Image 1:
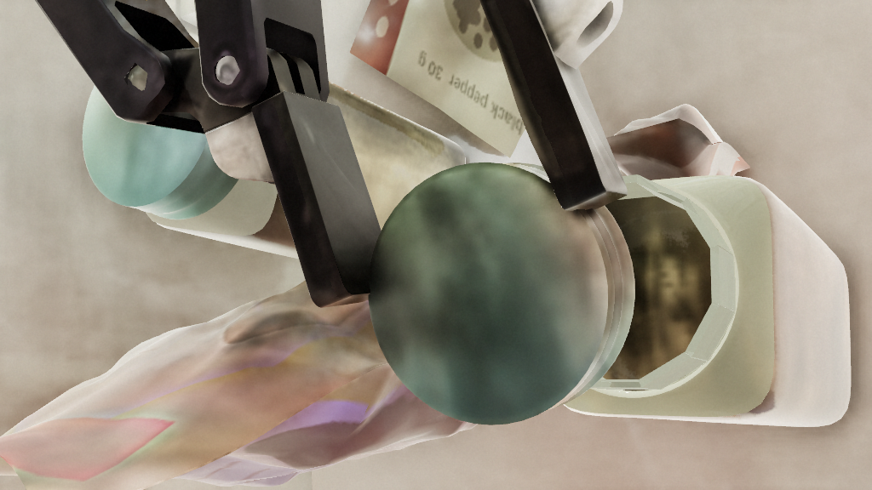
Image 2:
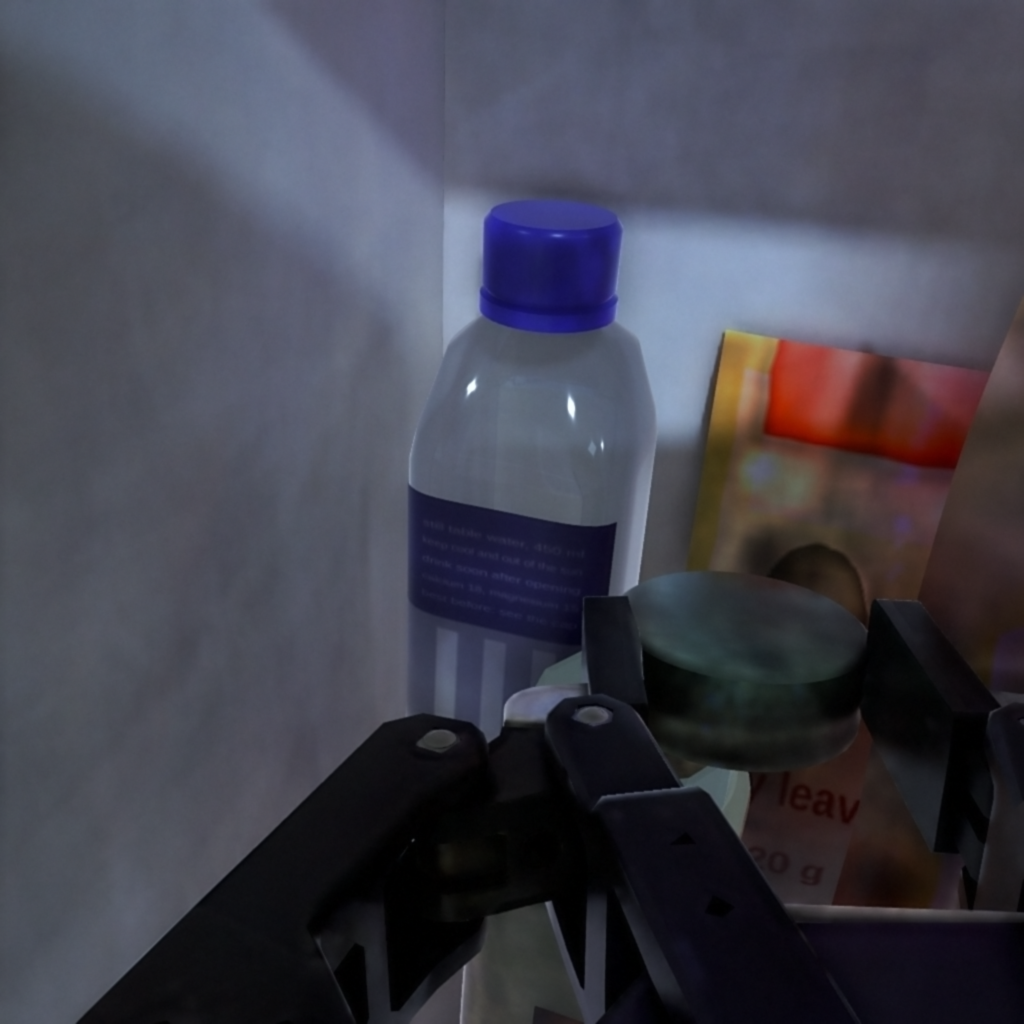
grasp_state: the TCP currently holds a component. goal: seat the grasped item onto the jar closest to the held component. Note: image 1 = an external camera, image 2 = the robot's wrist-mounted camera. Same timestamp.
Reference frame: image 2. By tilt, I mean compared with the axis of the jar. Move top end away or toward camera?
toward
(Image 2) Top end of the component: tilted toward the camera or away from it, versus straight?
Away
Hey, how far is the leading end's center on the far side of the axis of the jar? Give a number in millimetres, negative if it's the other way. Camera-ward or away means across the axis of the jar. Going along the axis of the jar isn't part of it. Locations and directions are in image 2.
-1
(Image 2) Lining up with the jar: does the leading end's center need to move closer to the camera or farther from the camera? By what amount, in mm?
1 mm farther
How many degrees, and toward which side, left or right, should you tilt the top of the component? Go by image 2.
2 degrees, right
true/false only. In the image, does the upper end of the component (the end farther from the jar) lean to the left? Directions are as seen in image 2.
true
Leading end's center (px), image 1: [515, 287]
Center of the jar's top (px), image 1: [612, 280]
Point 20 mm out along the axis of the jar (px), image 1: [570, 264]
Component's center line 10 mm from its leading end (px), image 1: [494, 290]
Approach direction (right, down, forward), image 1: [0.49, 0.16, 0.86]
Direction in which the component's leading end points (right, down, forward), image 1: [0.43, -0.02, 0.90]
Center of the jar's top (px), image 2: [633, 711]
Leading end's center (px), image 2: [727, 700]
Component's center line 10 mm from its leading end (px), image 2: [734, 649]
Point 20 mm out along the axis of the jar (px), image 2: [645, 621]
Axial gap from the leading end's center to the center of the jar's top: 7 mm
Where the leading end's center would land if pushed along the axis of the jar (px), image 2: [722, 730]
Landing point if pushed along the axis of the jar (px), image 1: [530, 291]
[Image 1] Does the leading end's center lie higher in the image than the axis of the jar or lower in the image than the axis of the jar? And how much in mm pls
7 mm lower
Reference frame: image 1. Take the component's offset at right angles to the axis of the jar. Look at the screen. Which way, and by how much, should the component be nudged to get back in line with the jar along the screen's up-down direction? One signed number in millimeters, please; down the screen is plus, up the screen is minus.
-7 mm
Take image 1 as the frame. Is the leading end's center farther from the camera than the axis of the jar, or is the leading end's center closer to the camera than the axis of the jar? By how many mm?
15 mm farther
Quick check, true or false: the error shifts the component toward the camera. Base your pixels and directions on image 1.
False
